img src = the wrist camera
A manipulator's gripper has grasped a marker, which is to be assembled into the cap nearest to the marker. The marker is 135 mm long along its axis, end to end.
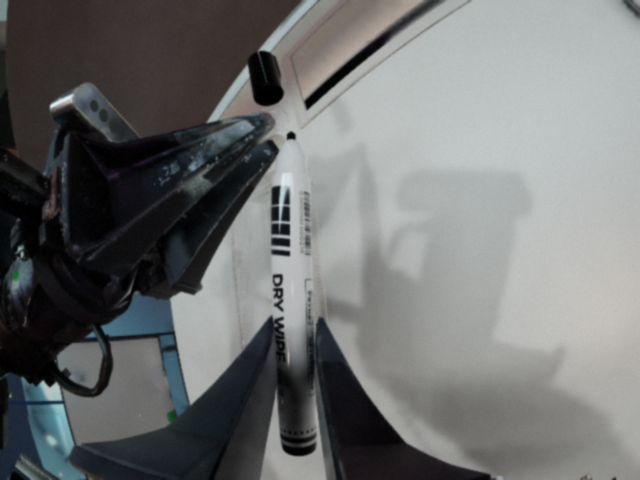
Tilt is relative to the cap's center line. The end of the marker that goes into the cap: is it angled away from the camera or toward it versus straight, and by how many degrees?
Toward the camera, 8°
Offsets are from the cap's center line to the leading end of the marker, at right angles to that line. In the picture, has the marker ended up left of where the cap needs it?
No
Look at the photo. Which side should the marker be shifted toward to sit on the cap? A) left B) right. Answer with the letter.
A
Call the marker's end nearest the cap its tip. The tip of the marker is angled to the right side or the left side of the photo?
It is angled to the right side.
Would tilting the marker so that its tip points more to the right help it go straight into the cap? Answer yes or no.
no
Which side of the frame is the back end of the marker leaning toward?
Left
